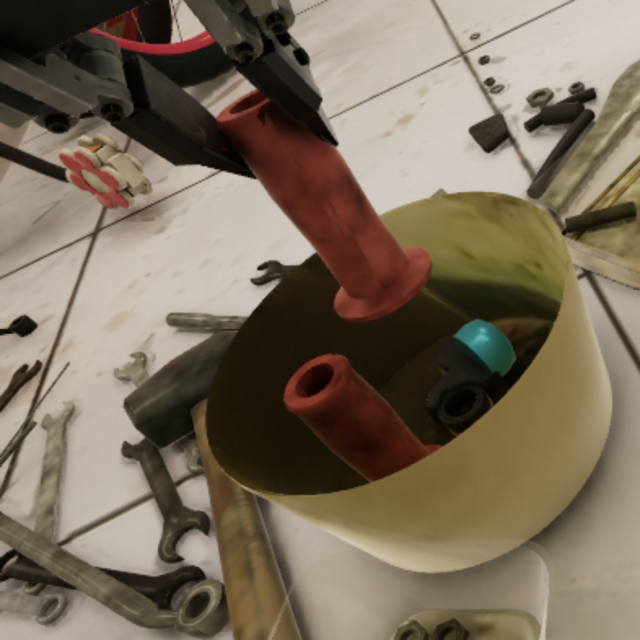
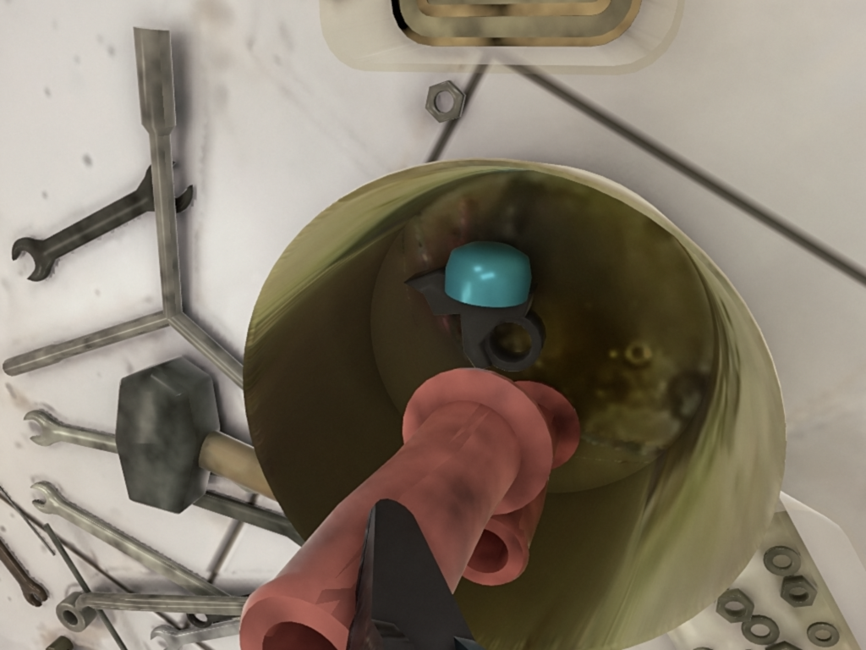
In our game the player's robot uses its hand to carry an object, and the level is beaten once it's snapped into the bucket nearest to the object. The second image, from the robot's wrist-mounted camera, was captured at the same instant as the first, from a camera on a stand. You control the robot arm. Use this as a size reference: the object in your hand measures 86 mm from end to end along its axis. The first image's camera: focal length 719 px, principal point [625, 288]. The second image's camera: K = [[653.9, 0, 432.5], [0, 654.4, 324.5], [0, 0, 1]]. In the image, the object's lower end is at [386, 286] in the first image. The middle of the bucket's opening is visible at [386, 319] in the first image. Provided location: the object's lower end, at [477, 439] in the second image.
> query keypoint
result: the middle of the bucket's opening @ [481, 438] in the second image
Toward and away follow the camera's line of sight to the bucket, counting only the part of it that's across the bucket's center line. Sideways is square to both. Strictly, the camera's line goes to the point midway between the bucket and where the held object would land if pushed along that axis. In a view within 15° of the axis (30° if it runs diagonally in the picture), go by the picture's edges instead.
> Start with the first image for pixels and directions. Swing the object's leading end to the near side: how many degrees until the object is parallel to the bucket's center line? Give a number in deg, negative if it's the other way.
-5
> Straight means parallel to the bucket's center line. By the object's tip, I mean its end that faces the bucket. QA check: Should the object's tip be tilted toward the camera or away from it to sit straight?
The tip should be tilted 5° away from the camera.
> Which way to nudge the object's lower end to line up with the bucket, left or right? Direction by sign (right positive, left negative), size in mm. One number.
-8
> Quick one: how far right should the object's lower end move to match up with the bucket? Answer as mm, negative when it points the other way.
-8
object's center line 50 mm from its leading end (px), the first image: [314, 187]
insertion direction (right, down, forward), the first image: [0.30, 0.68, 0.67]
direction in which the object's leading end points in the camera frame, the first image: [0.33, 0.73, 0.60]
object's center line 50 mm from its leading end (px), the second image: [400, 540]
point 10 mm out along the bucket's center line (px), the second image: [472, 455]
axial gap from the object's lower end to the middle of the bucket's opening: 14 mm
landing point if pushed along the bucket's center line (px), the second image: [489, 416]
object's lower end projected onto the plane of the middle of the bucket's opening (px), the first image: [402, 308]
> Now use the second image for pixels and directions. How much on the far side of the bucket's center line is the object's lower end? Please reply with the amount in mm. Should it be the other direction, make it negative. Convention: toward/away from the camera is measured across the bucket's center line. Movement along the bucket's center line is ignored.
-8
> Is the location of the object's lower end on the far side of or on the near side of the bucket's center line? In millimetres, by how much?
near side, 8 mm
